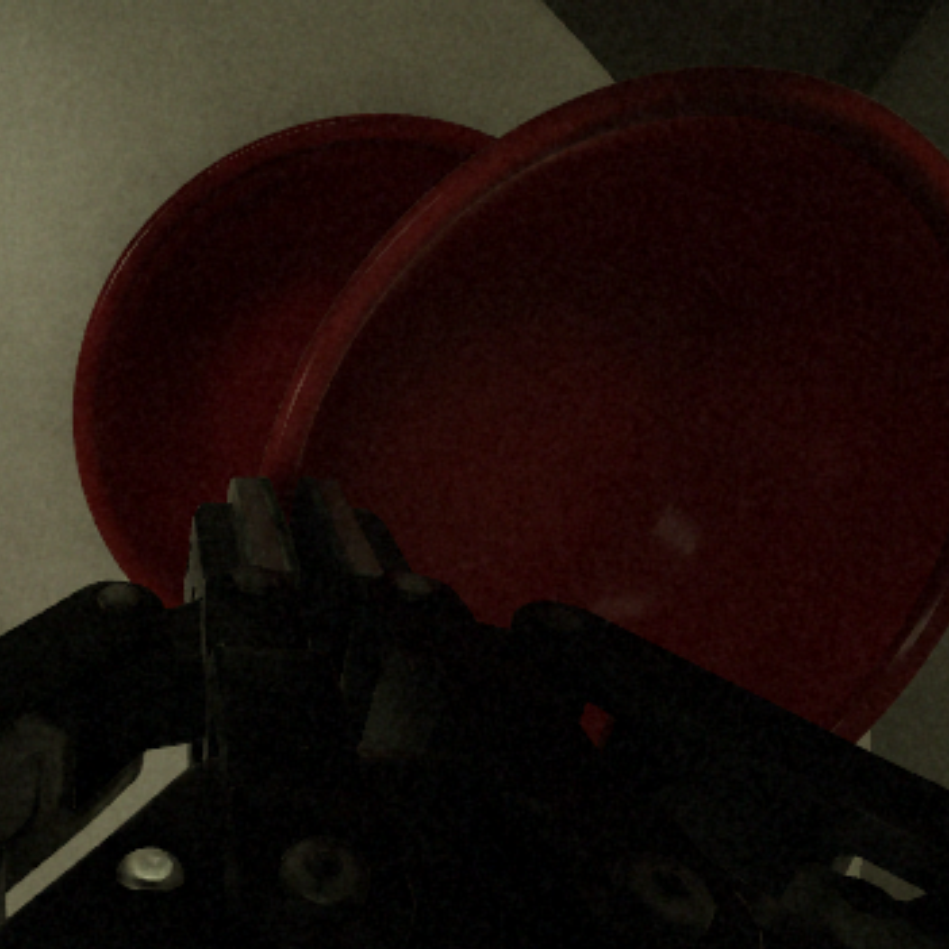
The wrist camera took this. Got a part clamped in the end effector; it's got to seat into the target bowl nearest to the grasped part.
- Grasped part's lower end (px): (495, 461)
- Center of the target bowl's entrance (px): (356, 425)
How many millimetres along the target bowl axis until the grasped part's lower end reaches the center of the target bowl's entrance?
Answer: Hard to tell from nearly end-on: about 16 to 45 mm. A side view would settle it.
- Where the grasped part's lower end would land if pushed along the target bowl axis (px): (459, 433)
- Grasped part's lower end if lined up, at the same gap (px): (378, 451)
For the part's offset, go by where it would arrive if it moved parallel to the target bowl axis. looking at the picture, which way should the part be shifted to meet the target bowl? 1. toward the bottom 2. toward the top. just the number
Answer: 2
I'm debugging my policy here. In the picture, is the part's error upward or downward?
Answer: Downward
